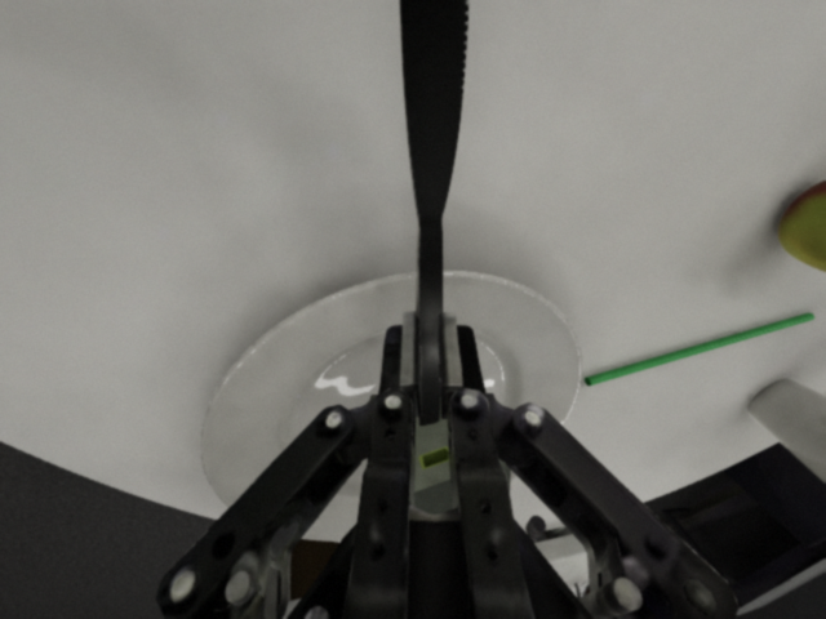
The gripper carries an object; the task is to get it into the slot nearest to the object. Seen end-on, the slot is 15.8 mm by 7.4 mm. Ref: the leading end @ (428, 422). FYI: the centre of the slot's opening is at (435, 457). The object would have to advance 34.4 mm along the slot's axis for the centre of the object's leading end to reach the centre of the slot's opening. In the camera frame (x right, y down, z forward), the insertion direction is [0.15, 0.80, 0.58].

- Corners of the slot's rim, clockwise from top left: (421, 456), (446, 447), (450, 458), (425, 467)
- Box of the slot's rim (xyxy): [421, 447, 450, 467]
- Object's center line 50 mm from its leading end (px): (428, 355)
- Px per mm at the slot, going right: 1.7
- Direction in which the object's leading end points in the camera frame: [0.03, 0.80, 0.60]
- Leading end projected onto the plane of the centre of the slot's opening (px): (435, 457)
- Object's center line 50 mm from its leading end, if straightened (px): (415, 354)
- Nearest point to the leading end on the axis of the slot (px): (428, 422)
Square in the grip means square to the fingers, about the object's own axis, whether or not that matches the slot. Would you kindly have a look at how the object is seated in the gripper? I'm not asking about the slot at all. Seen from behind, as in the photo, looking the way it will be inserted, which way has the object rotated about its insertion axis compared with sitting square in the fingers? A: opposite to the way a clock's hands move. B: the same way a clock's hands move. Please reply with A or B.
A
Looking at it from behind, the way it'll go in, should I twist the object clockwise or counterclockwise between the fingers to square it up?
clockwise
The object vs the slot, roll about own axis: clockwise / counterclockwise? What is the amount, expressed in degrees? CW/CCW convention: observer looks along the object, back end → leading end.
Clockwise, 2.5°
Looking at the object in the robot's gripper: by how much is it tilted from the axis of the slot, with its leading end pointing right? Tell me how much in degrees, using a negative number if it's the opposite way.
-6.6
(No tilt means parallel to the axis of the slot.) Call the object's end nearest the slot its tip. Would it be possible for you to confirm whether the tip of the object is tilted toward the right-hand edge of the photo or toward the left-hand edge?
It is tilted toward the left-hand edge.
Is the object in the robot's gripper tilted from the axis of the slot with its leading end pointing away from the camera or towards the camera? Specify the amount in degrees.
Away, 2.2°
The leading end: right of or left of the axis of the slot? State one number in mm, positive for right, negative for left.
0
